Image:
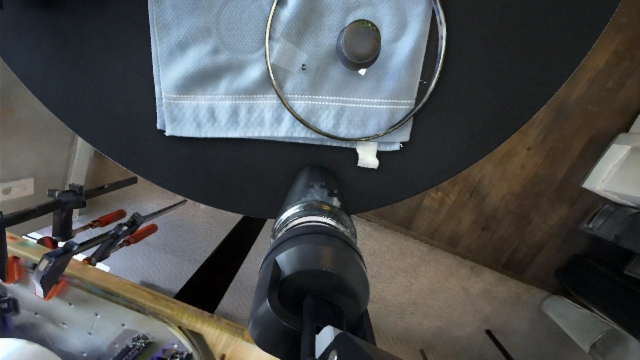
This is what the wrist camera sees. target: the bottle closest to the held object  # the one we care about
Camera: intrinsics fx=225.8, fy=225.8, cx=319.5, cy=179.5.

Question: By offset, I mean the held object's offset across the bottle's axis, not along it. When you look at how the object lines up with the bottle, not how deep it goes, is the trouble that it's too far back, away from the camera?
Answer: No
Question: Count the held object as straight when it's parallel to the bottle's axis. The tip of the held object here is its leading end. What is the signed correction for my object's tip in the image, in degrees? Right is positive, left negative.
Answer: 2°
